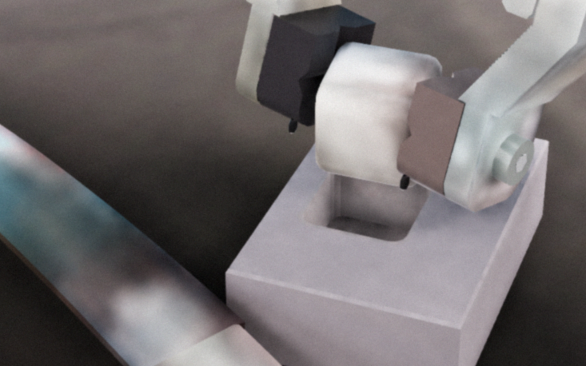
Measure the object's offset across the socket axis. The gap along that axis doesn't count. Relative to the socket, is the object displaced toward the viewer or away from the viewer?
Toward the viewer

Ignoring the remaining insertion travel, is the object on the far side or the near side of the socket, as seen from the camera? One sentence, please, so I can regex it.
It is on the near side.

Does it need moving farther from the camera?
Yes.

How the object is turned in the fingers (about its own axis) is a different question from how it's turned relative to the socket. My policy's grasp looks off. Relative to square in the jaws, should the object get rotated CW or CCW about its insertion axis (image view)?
CW

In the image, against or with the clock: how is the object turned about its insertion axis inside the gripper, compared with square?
against the clock

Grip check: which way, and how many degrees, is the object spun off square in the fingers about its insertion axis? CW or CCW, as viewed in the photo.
CCW 22.4°

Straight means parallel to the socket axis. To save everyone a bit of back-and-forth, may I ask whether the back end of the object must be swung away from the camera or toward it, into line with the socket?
Away

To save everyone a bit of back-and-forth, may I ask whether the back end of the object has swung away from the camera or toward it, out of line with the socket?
Toward

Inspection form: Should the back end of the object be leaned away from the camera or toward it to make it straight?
The back end should be leaned 5.3° away from the camera.

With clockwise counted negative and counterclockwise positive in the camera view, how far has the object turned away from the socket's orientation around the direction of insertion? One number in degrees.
+3.6°

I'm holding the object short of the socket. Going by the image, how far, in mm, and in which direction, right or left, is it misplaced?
1.6 mm, right

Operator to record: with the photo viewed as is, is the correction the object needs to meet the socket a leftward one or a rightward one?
Leftward
